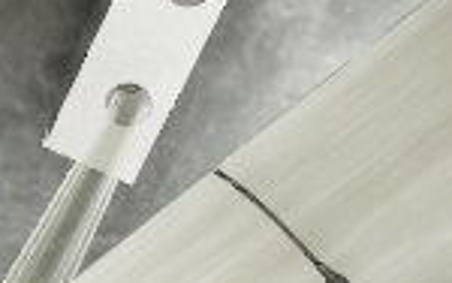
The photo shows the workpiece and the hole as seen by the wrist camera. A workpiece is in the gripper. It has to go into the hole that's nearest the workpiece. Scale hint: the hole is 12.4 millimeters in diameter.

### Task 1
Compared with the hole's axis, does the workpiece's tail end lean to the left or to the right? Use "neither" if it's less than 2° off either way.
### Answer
left

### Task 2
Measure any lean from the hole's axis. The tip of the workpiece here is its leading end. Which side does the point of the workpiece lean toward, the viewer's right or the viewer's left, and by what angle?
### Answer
The viewer's right, 7°

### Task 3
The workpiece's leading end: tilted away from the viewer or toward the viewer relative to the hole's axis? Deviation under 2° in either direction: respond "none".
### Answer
away
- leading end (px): [131, 106]
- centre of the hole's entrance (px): [128, 104]
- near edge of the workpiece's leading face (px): [132, 88]
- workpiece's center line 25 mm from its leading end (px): [116, 135]
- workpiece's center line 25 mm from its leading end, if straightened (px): [129, 143]
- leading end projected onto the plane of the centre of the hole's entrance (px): [131, 98]
